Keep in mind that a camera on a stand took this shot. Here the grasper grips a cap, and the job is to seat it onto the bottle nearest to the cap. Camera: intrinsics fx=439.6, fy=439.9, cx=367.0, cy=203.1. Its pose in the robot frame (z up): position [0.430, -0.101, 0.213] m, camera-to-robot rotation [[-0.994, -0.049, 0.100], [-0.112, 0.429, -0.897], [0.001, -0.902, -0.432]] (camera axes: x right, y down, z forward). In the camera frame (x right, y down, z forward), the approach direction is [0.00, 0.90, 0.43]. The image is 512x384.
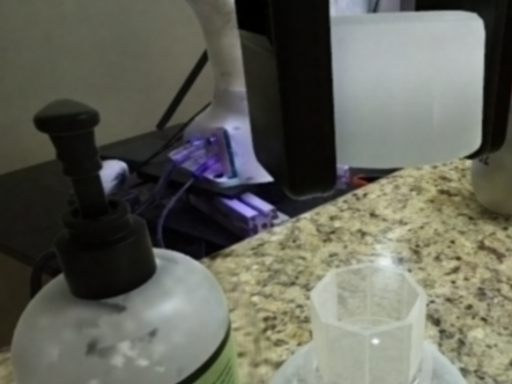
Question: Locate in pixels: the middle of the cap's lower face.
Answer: (389, 142)

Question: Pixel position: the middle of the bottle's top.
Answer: (368, 294)

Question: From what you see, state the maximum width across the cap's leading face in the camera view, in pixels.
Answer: 179

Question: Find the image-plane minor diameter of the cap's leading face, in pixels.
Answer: 44

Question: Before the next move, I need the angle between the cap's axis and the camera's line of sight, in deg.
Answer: 76

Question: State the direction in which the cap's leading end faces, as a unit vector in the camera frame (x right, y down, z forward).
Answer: [0.04, 0.93, 0.37]

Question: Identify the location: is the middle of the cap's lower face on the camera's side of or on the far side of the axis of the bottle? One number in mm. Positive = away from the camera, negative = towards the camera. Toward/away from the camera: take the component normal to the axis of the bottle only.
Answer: -3

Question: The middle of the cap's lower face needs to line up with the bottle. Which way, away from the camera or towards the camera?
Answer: Away

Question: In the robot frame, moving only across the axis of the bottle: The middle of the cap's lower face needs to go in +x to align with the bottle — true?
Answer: Yes

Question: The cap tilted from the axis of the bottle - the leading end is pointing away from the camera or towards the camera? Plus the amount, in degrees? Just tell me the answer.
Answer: 4 degrees towards

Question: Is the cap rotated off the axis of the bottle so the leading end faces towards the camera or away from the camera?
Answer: Towards

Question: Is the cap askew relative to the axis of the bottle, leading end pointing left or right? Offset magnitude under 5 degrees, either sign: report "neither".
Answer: neither

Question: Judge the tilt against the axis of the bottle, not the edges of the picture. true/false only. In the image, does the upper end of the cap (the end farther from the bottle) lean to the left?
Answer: true

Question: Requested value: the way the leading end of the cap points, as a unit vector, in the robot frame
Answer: [-0.05, 0.06, -1.00]

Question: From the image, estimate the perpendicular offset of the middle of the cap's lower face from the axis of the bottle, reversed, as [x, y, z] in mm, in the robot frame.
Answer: [3.7, -2.4, 0.0]

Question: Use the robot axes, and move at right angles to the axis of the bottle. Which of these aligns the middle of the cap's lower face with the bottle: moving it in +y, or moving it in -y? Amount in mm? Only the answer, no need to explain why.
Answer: 2 mm -y

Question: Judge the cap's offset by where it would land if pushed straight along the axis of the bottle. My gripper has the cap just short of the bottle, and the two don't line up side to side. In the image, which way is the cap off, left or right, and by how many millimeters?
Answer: Right, 4 mm

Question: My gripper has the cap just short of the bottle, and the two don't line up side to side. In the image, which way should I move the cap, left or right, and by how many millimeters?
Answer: Left, 4 mm
